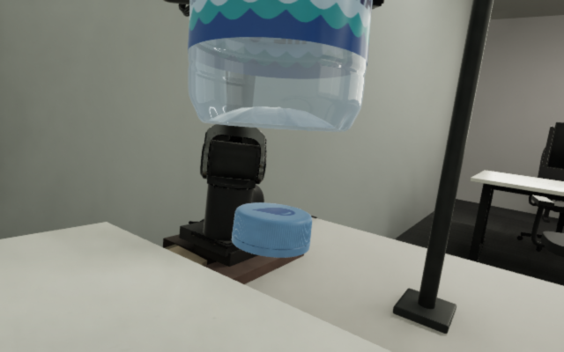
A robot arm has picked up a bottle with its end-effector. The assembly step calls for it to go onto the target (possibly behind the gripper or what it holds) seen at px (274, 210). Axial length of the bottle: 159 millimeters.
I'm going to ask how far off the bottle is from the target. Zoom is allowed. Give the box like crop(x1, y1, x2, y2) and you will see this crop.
crop(80, 0, 360, 280)
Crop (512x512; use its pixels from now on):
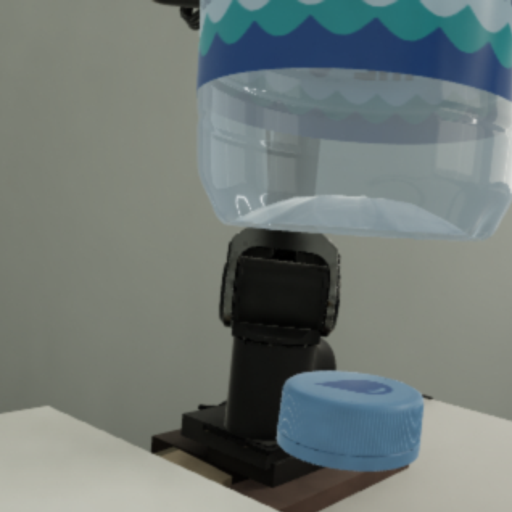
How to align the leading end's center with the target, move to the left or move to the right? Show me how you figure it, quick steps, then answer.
Leading end at (353,233), target at (354,385)
Gap along the axis ≈ 32.8 mm
Pushed straight on, it lands at (336,385)
Its miss has a component of 17.8 px to the left
Scale that way ≈ 4.61 px/mm
Offset = 17.8 / 4.61 = 3.9 mm
Answer: Right
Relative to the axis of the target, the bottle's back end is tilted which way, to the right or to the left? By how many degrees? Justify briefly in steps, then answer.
Leading end at (353,233)
30 mm back along its center line: (363,84)
If it were straight, that would be at (370,83)
The difference has a component of 7.2 px to the left
At about 4.95 px/mm, that's 7.2 / 4.95 = 1.5 mm
Its back end leans asin(1.5 / 30) = 3° that way, so its leading end points to the right
Answer: 3 deg left
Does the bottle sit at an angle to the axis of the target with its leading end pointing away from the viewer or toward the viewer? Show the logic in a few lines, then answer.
If it were straight, the bottle would be seen about 90° from end-on
It's seen about 91° from end-on
Its back end leans 91 - 90 = 1° away from the viewer, so its leading end points toward the viewer
Answer: Toward
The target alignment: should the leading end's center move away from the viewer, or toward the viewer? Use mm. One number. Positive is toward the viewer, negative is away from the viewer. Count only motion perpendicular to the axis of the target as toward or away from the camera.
-1.8
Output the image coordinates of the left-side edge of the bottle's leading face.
(216,223)
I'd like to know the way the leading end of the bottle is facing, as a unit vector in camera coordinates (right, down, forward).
[-0.07, 0.99, 0.11]
